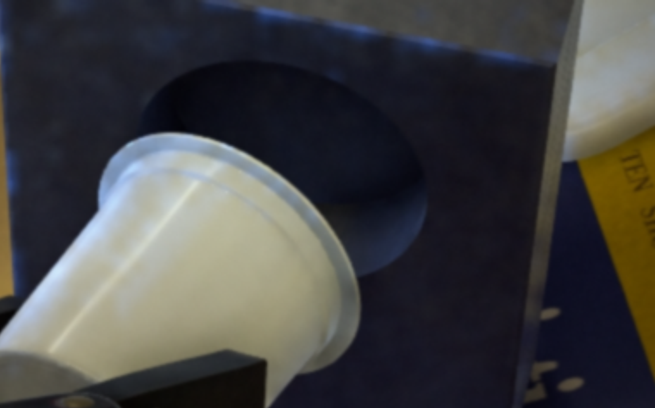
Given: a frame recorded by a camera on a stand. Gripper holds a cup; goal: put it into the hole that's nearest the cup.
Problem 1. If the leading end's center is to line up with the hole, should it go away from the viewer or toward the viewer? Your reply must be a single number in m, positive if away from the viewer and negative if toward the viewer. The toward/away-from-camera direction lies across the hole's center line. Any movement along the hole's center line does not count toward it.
0.0022

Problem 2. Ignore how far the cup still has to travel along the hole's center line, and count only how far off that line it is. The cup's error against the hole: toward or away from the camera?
Toward

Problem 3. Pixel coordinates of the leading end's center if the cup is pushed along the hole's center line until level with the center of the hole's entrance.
[263, 159]

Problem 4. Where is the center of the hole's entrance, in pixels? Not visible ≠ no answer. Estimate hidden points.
[279, 175]

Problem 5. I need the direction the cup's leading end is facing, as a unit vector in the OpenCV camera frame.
[0.51, -0.62, 0.59]

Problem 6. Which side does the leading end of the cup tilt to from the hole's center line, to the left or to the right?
right

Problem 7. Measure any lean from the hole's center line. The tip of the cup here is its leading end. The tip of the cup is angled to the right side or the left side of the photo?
It is angled to the right side.

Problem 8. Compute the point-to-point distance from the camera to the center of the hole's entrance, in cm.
48.3 cm

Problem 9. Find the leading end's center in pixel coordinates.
[228, 255]

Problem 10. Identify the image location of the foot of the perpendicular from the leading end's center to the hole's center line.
[245, 271]

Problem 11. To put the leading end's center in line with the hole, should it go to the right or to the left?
right

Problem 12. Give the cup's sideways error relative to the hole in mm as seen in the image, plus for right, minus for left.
-3.4 mm

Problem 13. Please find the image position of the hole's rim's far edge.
[245, 270]
